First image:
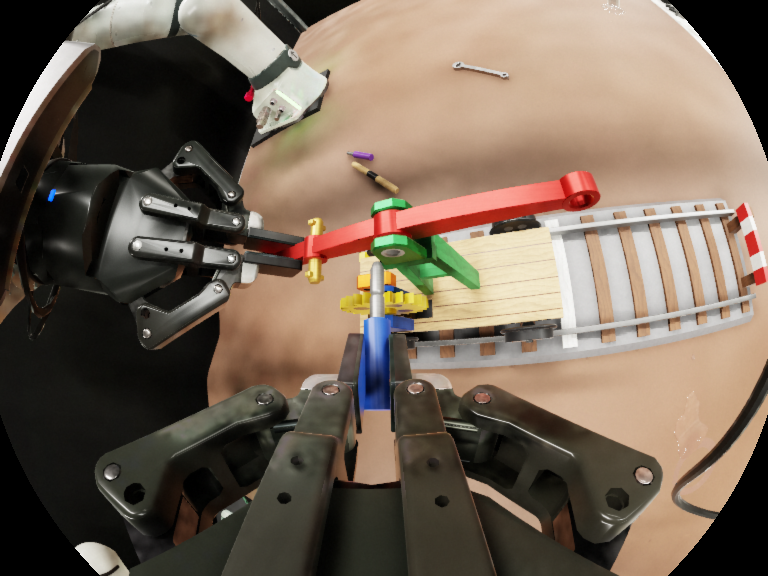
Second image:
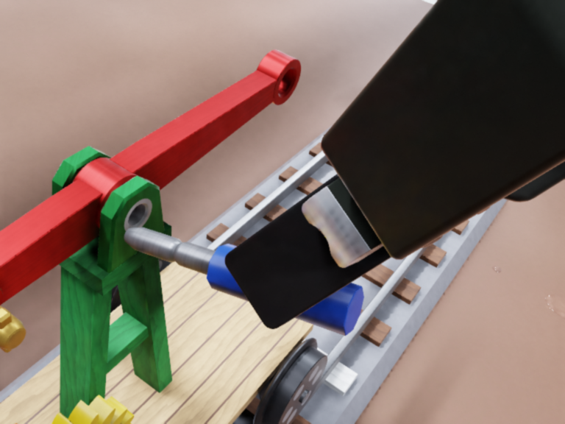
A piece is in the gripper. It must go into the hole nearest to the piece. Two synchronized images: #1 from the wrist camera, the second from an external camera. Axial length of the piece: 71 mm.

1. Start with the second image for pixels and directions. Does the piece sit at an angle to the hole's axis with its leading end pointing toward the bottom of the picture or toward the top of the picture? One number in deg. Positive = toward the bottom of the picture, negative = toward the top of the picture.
12.3

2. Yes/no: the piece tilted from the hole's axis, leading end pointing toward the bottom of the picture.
yes

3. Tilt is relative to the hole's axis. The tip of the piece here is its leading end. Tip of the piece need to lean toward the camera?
Yes

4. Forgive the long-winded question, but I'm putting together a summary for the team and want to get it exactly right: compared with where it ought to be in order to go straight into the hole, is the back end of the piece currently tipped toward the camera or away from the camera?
Toward

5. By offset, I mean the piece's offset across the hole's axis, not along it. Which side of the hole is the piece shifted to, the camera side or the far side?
The camera side, 5.8 mm.

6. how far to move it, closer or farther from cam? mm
farther, 5.8 mm
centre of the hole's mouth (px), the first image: (392, 252)
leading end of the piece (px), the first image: (377, 263)
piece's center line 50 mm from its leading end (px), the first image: (377, 361)
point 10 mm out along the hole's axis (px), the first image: (393, 271)
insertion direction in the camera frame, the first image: [-0.02, -0.97, 0.23]
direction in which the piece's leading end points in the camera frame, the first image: [-0.01, -0.89, 0.46]
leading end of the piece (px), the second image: (129, 235)
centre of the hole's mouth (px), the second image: (138, 215)
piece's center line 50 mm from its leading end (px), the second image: (278, 285)
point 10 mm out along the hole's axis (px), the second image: (162, 231)
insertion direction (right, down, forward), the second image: [-0.82, -0.48, 0.33]
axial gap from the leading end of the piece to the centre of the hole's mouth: 4.6 mm
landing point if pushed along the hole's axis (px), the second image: (117, 227)
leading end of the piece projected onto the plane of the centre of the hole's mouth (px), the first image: (377, 255)

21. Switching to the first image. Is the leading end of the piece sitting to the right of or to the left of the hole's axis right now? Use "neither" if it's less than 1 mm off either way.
left

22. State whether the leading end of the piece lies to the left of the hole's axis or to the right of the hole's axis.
left

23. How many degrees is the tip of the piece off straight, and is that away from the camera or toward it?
14.1°, away from the camera

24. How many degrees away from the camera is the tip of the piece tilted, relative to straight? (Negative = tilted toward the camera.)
14.1°
